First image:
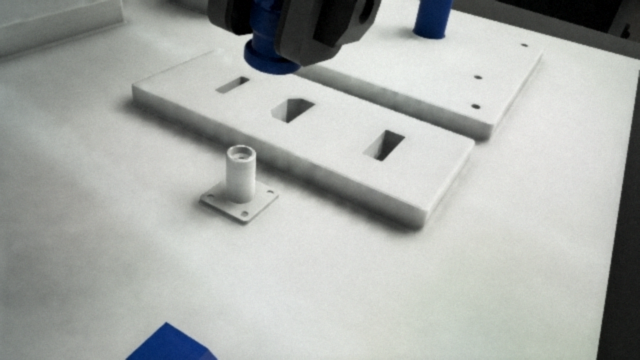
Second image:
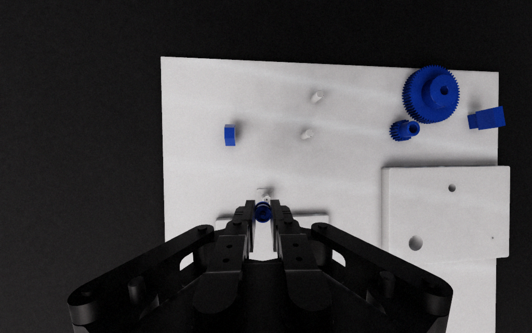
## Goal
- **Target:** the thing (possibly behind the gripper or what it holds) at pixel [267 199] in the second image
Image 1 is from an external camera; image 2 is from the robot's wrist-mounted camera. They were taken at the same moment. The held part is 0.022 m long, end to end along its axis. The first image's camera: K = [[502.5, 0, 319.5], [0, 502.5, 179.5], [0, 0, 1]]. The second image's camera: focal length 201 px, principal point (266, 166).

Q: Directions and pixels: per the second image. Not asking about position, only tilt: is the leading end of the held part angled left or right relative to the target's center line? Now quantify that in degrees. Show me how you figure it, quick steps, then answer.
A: Leading end at (262, 209)
20 mm back along its center line: (262, 216)
If it were straight, that would be at (265, 216)
The difference has a component of 2.7 px left
At about 1.38 px/mm, that's 2.7 / 1.38 = 2.0 mm
Its back end leans asin(2.0 / 20) = 6° that way, so its leading end points right
Answer: right, 6°
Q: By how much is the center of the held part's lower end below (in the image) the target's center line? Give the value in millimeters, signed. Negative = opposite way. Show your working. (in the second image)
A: Leading end at (262, 209), target at (267, 199)
Gap along the axis ≈ 28.5 mm
Pushed straight on, it lands at (259, 202)
Its miss has a component of 2.8 px down in the image
Scale that way ≈ 1.04 px/mm
Offset = 2.8 / 1.04 = 2.7 mm
Answer: 2.7
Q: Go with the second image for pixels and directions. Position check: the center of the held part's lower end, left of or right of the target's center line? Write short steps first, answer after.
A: Leading end at (262, 209), target at (267, 199)
Gap along the axis ≈ 28.5 mm
Pushed straight on, it lands at (259, 202)
Its miss has a component of 7.3 px left
Scale that way ≈ 1.03 px/mm
Offset = 7.3 / 1.03 = 7.1 mm
Answer: left
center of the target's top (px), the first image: (241, 152)
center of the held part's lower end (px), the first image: (272, 61)
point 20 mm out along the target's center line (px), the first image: (242, 87)
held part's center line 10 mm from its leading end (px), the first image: (278, 22)
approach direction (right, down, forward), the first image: [-0.11, 0.80, 0.59]
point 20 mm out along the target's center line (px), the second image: (269, 204)
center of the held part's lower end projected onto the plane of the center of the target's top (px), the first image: (267, 157)
